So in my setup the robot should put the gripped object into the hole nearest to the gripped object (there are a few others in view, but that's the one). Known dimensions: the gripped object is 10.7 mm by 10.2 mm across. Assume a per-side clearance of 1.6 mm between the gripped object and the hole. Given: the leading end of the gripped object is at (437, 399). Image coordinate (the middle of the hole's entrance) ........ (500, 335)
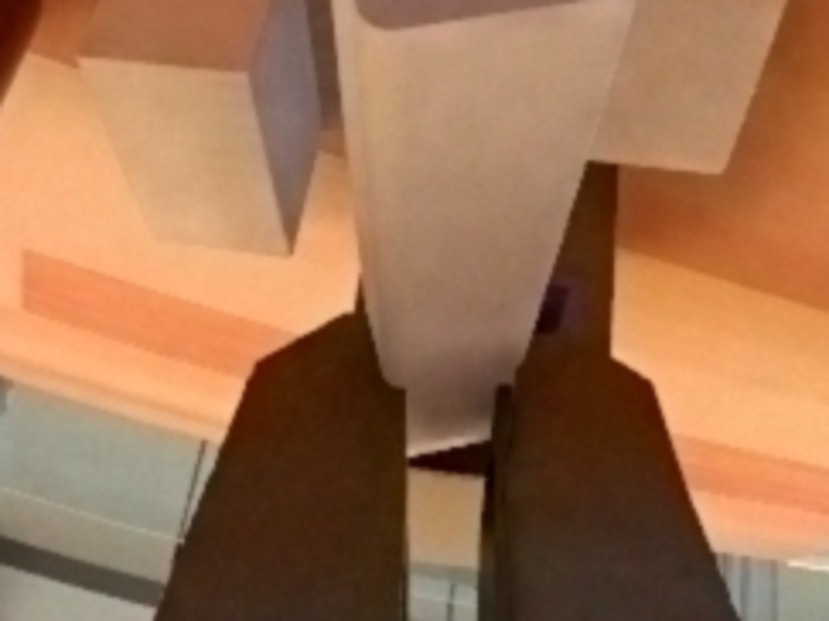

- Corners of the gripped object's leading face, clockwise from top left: (371, 361), (478, 339), (504, 437), (393, 461)
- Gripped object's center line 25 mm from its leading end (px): (443, 311)
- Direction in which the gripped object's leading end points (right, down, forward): [-0.10, 0.48, 0.87]
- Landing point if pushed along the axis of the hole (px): (435, 410)
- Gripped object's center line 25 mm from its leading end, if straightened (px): (450, 277)
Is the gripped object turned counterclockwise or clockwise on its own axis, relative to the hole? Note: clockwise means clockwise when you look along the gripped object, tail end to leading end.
Counterclockwise
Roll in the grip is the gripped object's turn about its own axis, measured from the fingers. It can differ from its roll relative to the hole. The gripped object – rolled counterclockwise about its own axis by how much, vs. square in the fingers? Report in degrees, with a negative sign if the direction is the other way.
14
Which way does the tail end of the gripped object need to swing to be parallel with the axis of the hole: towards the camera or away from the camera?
Away
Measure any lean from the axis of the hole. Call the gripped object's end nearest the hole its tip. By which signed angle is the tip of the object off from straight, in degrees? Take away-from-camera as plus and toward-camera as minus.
+7°
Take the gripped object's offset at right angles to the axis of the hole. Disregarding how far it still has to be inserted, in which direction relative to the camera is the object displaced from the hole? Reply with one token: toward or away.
toward
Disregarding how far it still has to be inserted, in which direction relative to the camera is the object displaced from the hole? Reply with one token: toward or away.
toward
